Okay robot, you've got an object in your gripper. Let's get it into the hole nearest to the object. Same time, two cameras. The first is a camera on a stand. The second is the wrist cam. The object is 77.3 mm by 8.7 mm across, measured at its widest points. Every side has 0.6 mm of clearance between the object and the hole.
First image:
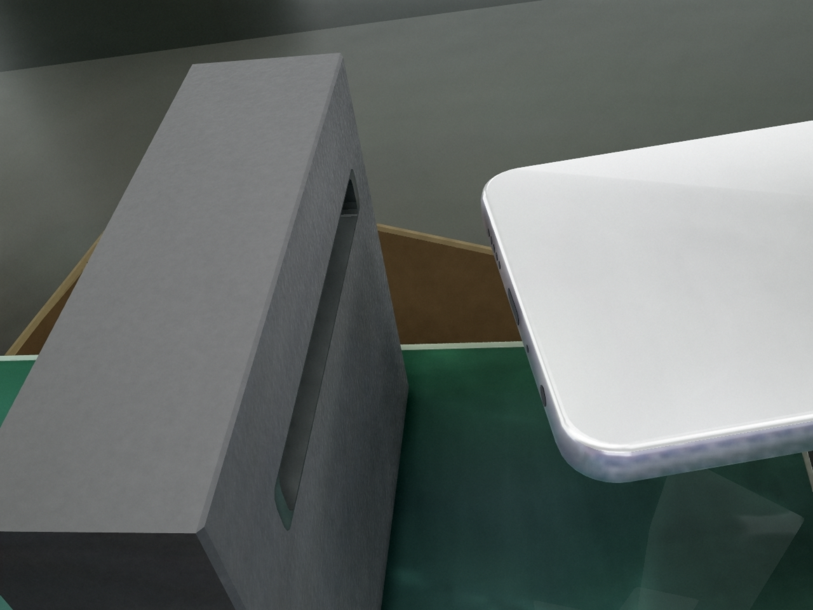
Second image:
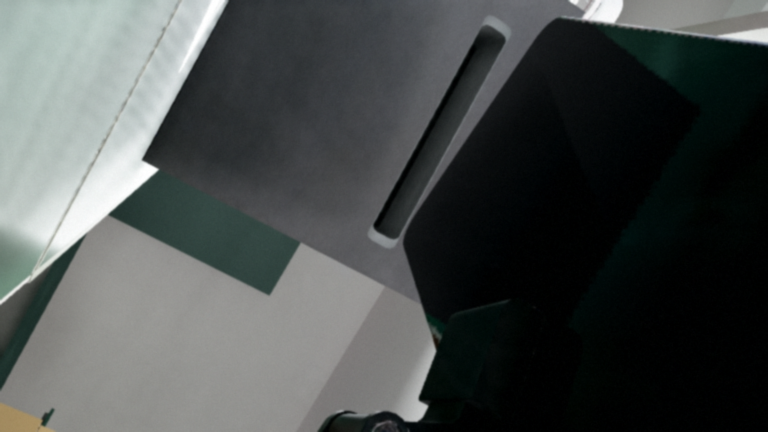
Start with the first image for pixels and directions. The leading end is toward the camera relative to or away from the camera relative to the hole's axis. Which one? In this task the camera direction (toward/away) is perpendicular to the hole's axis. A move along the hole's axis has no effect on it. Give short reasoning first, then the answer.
The first image: leading end at (513, 308), hole at (325, 320)
The second image: leading end at (483, 137), hole at (439, 132)
Let g be the gap along the axis, d the offset away from the first image's camera, and s the offset downward in the first image
s ≈ -1.3 mm
In the first image it looks 33.2 mm out along the axis: 0.97 g + 0.25 d = 33.2
In the second image it looks 12.5 mm out along the axis: 0.31 g - 0.9 d - 0.32 s = 12.5
Solving: g = 34.6 mm, d = -1.5 mm
=> toward

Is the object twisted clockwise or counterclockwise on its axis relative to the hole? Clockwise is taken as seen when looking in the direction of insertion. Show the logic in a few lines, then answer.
Across its leading end, its midline runs from (512, 289) to (513, 325)
Matched to the hole, that would run from (512, 290) to (513, 325)
So it's rolled about 2° clockwise
=> clockwise

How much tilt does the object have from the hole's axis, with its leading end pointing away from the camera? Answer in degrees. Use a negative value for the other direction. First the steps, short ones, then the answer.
If it were straight, the object would be seen about 87° from end-on
It's seen about 98° from end-on
Its tail end leans 98 - 87 = 11° away from the camera, so its leading end points toward the camera
=> -11

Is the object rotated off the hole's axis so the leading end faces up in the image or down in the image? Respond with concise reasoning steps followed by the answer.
Leading end at (513, 308)
30 mm back along its center line: (678, 280)
If it were straight, that would be at (688, 302)
The difference has a component of 22.8 px up in the image
At about 5.72 px/mm, that's 22.8 / 5.72 = 4.0 mm
Its tail end leans asin(4.0 / 30) = 8° that way, so its leading end points down in the image
=> down
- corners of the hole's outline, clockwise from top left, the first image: (350, 174), (358, 211), (291, 517), (277, 480)
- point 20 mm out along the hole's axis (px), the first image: (432, 317)
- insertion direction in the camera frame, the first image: [-0.99, 0.03, 0.16]
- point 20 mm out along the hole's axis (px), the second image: (459, 133)
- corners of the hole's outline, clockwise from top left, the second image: (484, 21), (508, 37), (396, 242), (371, 228)
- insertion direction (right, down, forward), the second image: [-0.23, -0.13, 0.96]
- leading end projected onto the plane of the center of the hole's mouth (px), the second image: (445, 134)
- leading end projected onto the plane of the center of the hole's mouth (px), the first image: (322, 313)
